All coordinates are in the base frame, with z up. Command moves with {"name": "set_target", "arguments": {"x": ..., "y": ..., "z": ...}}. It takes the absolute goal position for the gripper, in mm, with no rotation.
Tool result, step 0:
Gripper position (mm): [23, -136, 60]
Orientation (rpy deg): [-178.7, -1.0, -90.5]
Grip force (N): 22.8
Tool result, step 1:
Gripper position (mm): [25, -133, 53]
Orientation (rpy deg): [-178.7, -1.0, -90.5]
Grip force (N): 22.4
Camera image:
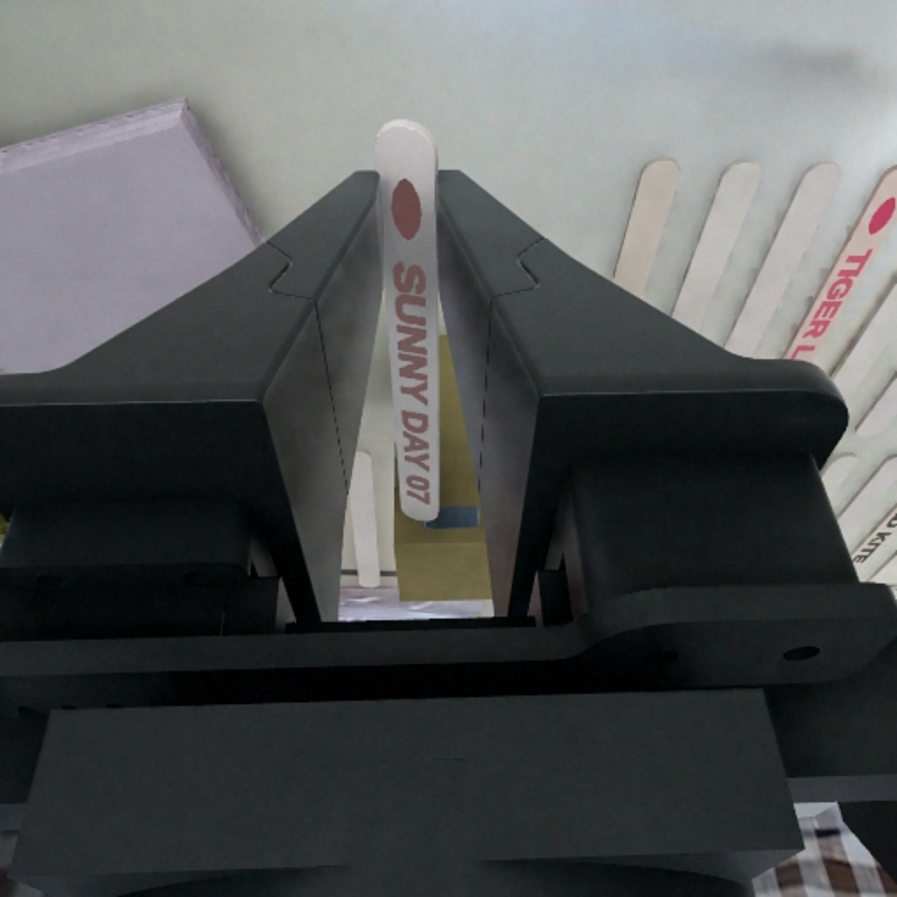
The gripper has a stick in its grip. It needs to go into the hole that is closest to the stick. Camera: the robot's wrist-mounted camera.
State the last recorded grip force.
22.4 N

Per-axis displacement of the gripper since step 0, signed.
[2, 3, -7]
